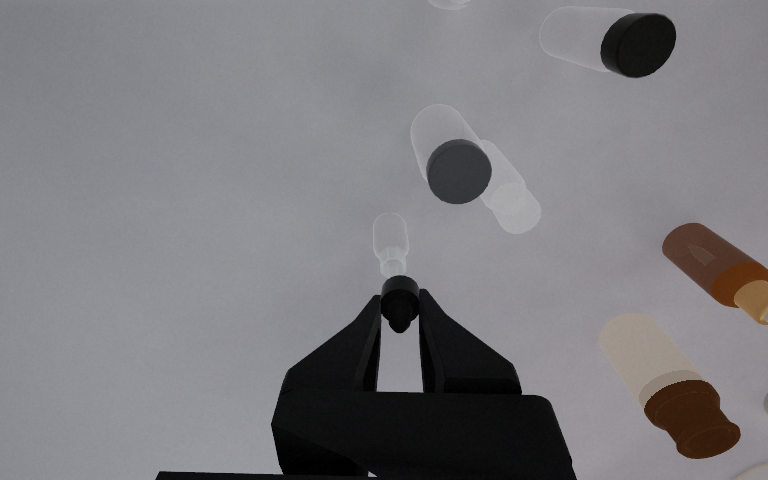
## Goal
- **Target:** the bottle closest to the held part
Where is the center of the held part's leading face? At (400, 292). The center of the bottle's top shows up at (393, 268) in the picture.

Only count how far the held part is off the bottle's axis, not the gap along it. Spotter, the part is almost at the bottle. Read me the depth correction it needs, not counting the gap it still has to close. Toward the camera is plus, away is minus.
+2.6 mm
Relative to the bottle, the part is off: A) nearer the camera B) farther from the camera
B
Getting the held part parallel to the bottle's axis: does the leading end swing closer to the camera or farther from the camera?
Closer
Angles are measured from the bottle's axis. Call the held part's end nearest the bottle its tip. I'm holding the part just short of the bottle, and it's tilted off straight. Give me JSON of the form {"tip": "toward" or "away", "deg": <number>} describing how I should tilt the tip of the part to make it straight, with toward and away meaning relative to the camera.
{"tip": "toward", "deg": 9}
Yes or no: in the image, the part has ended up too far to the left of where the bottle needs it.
No
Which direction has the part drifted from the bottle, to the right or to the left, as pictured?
It has drifted to the right.
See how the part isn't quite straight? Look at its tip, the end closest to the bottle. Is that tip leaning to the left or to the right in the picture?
Right
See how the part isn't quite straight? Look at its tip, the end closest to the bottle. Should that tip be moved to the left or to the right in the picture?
Left
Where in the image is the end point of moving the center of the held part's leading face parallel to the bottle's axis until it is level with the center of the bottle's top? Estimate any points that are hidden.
(398, 271)
